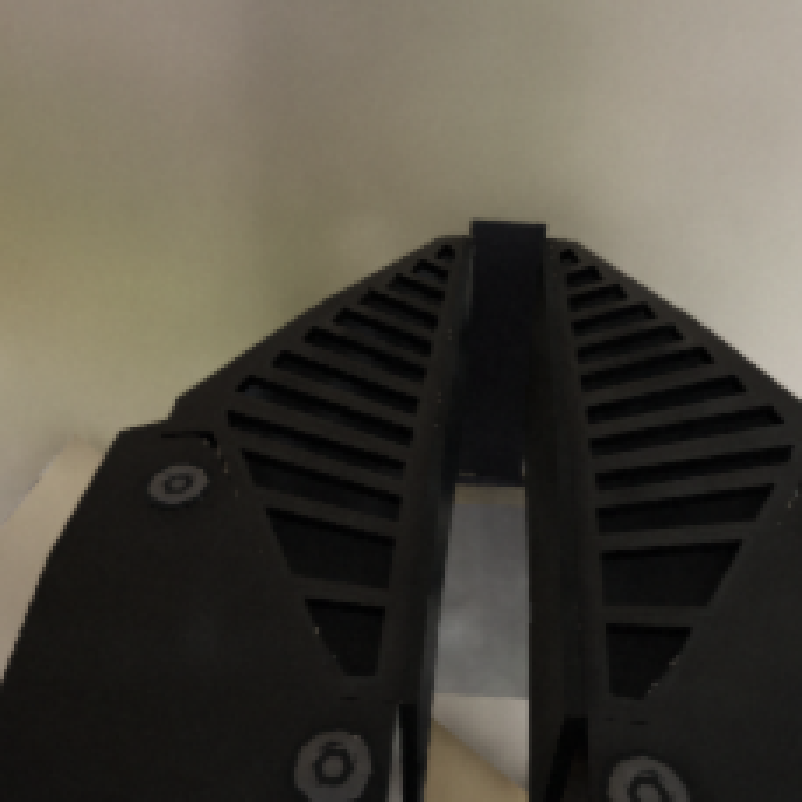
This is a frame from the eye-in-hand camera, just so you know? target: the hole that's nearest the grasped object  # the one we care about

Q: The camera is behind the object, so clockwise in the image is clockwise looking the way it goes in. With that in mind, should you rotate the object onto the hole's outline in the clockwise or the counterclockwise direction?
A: Rotate it in the counterclockwise direction.

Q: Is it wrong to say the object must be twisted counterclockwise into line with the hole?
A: No

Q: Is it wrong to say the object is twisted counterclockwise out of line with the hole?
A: Yes

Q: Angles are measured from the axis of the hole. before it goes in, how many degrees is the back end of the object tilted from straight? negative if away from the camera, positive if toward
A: -4°

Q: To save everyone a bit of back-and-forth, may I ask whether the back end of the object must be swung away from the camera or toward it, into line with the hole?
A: Toward

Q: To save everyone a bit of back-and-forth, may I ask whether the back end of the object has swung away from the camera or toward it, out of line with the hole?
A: Away
